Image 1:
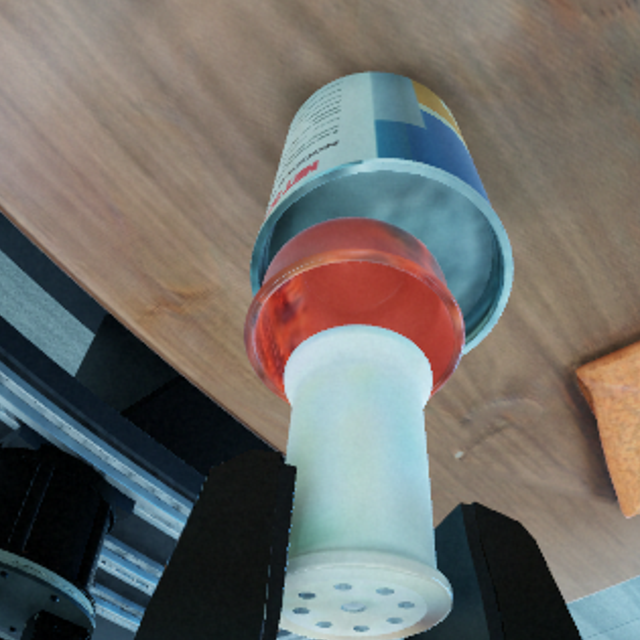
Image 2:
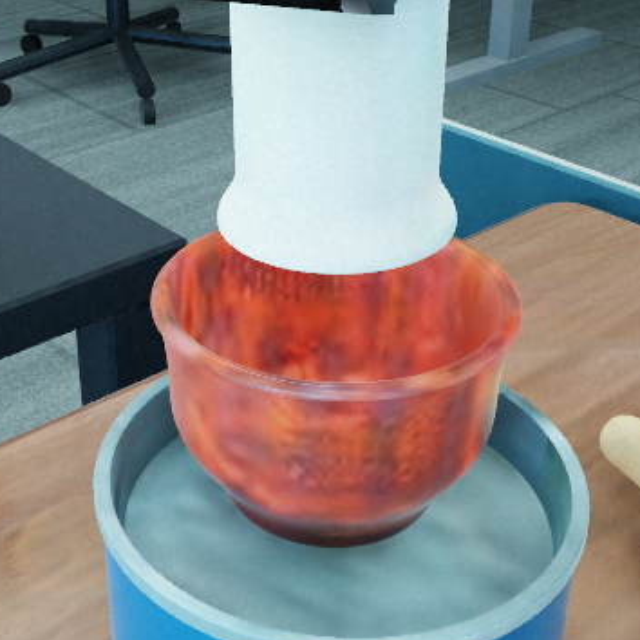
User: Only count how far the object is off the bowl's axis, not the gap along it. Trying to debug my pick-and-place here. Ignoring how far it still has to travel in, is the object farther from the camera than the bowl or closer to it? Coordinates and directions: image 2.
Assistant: Closer

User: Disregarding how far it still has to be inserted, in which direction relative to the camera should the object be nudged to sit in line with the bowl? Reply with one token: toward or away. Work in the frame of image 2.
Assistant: away

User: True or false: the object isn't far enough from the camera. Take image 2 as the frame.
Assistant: True
